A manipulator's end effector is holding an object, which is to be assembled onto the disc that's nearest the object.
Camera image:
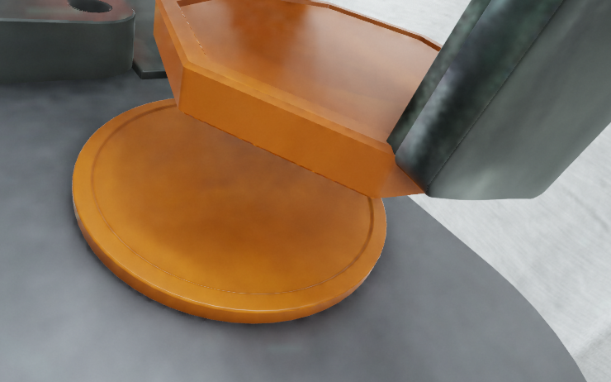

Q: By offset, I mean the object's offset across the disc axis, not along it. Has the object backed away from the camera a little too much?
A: Yes
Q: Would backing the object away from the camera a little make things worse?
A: Yes
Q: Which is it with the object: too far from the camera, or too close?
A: Too far from the camera, 3 mm.
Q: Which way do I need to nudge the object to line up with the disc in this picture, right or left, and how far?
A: Left, 12 mm
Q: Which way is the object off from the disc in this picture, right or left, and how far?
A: Right, 12 mm
